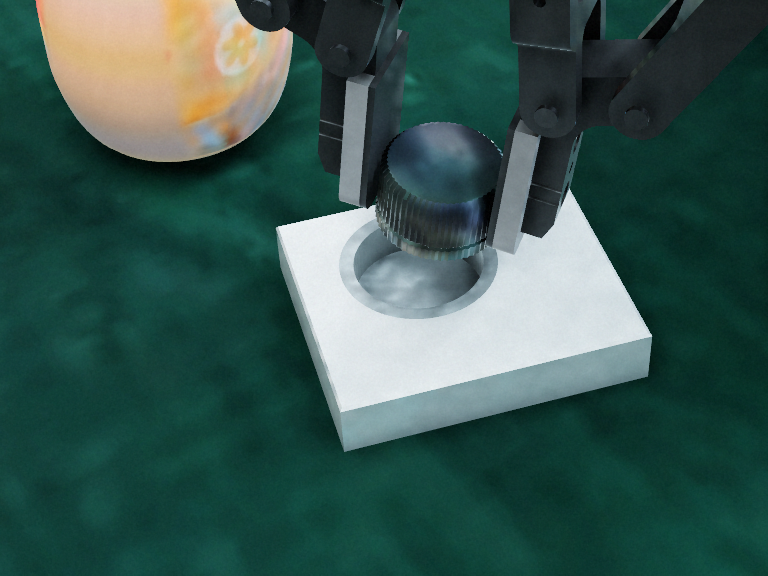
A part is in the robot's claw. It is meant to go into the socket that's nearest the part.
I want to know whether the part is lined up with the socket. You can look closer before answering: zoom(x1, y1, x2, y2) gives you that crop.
zoom(260, 120, 540, 400)
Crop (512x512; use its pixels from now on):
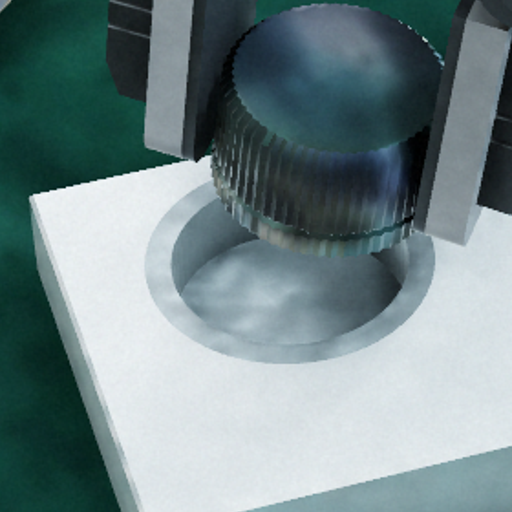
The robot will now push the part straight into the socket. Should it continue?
Not yet. Tilt the part's tail end 6° left and 4° away from the camera, pivoting on its leading end. Move the part 5.2 mm left and 5.8 mm towards the camera. Then push it straight in.
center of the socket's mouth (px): (289, 259)
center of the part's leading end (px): (326, 171)
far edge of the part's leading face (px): (324, 89)
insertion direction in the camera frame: [0.04, 0.71, 0.70]
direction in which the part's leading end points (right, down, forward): [-0.06, 0.66, 0.75]
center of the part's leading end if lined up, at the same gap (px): (287, 203)
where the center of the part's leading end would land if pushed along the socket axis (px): (328, 227)
